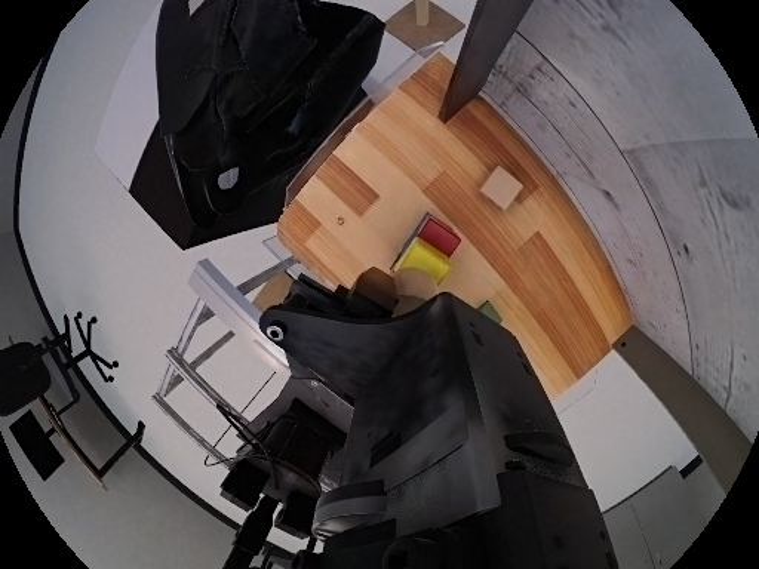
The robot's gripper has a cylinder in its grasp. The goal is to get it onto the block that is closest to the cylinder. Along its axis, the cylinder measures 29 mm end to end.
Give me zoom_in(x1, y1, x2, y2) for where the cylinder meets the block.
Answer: zoom_in(340, 220, 490, 370)
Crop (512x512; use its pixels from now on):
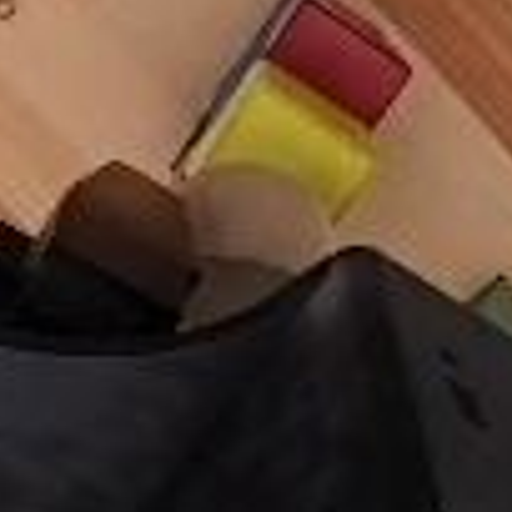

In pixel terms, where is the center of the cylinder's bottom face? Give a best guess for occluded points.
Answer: [242, 243]

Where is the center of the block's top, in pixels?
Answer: [277, 181]

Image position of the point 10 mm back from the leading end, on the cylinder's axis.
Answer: [239, 276]

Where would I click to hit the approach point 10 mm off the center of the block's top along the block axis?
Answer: [277, 196]

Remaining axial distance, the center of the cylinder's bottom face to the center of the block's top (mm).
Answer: Hard to tell at this size: about 18 to 38 mm. A closer look would help.

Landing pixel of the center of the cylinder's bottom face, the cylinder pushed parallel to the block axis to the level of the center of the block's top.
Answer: [250, 183]

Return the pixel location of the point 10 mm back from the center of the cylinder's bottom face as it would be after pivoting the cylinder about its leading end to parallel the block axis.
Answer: [238, 266]

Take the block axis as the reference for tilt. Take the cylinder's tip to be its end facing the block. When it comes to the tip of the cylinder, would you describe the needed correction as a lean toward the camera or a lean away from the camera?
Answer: Away

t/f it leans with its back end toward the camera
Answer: false

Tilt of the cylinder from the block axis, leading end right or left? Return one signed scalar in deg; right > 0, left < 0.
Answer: -2
